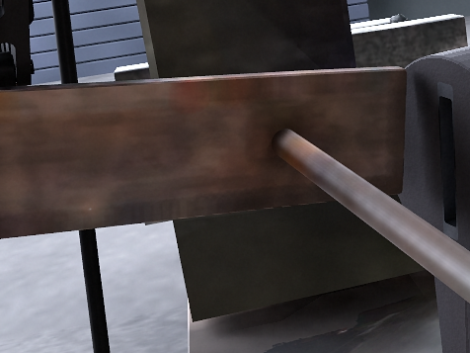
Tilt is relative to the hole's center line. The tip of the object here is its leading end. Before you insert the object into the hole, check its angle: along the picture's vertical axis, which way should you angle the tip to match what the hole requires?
Up
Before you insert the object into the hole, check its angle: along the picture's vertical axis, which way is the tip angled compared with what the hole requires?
Down
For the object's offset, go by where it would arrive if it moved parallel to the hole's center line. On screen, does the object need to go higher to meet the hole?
No
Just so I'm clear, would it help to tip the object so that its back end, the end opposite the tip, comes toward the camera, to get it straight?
Yes
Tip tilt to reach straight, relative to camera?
7° away from the camera.
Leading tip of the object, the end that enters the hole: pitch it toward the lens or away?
Away
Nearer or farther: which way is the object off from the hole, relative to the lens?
Farther
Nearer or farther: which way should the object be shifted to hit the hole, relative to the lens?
Nearer
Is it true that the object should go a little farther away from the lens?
No
